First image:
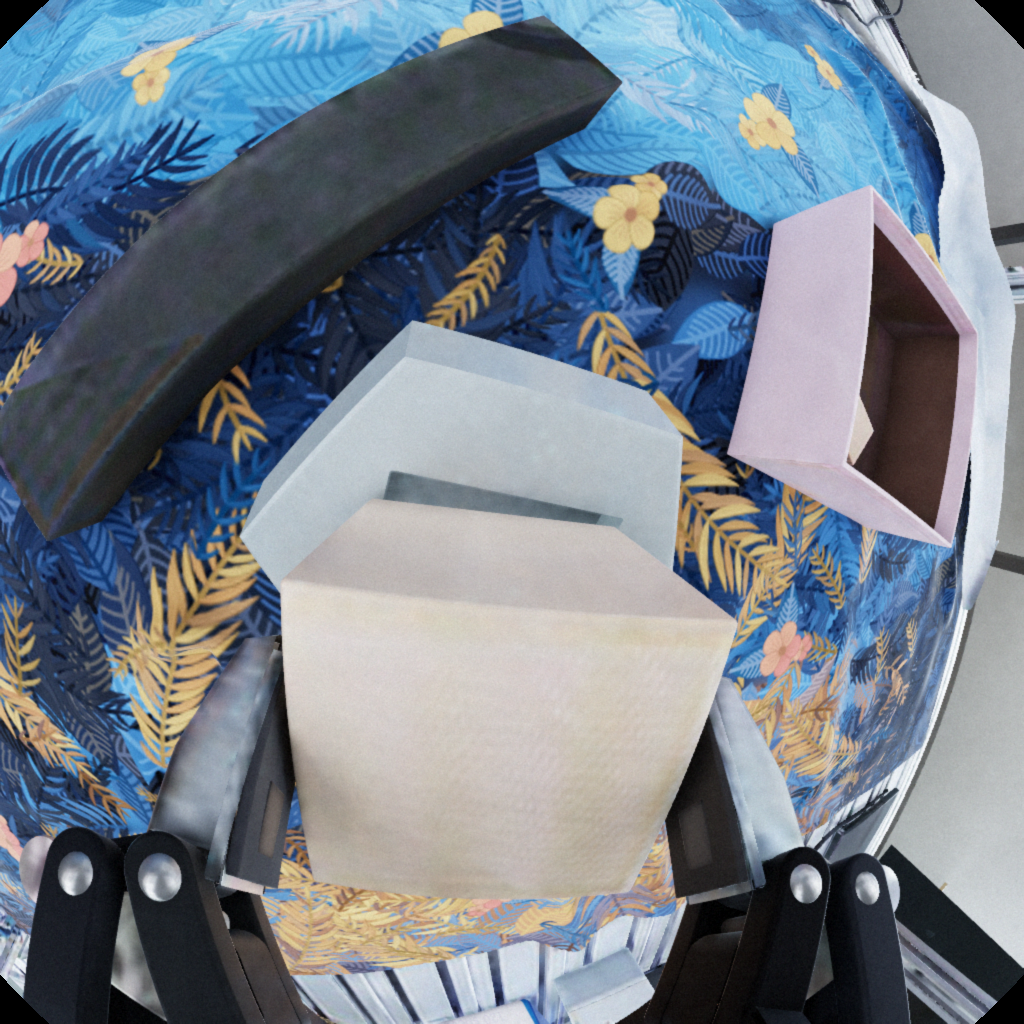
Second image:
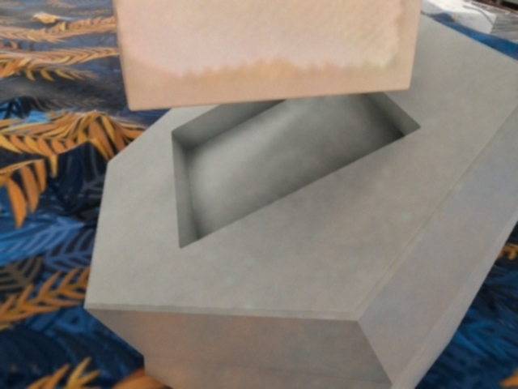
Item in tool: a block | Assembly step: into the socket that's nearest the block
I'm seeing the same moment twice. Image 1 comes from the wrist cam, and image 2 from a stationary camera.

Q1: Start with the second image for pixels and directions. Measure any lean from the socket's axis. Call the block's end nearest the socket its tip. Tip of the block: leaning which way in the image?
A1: Left

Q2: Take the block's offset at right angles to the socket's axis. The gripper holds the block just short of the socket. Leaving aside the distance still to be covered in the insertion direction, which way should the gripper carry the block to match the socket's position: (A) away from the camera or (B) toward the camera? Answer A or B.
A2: B

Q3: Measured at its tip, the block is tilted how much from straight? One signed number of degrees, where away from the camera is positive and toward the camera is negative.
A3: -11.0°

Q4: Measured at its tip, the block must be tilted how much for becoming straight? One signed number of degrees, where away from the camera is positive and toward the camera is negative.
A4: +11.0°

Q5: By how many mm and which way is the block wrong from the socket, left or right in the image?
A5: 1 mm right

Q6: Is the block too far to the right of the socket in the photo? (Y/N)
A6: Y
